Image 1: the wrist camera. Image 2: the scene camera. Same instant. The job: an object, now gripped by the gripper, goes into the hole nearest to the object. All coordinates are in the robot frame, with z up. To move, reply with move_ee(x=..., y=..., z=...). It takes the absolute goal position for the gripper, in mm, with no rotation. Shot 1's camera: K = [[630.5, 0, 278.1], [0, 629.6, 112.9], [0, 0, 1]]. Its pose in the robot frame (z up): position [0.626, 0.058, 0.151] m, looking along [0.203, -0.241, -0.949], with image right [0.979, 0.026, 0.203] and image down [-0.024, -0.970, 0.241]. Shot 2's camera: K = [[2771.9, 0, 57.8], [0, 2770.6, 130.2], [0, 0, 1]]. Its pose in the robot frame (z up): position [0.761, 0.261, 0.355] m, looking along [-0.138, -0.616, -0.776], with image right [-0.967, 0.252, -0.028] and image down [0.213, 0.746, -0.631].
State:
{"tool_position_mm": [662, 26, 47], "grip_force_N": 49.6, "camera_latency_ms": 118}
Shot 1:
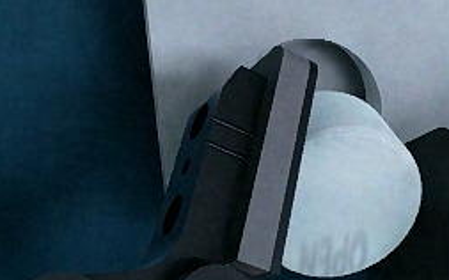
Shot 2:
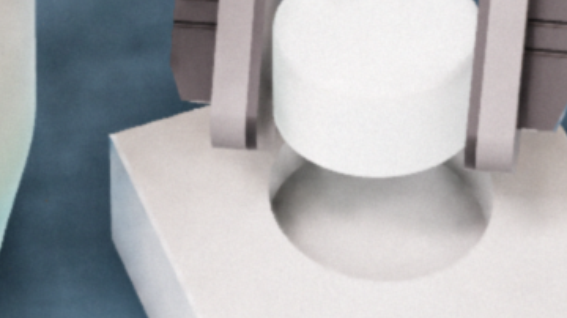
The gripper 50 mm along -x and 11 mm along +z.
move_ee(x=612, y=26, z=58)
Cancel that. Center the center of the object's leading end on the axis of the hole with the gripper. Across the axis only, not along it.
move_ee(x=663, y=32, z=47)
